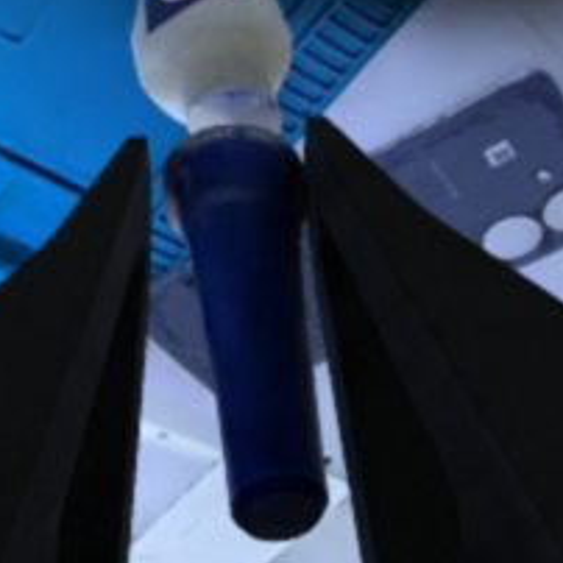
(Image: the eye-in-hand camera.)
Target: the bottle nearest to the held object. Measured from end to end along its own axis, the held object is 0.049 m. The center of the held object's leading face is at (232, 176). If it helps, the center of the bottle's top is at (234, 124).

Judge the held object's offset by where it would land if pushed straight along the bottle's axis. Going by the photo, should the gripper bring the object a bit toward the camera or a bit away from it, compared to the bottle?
A bit away from the camera, 4.6 mm.

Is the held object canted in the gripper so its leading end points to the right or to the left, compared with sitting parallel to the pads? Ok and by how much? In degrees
3° left
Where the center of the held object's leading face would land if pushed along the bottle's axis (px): (223, 104)
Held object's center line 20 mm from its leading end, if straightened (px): (245, 278)
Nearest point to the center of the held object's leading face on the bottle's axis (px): (245, 197)
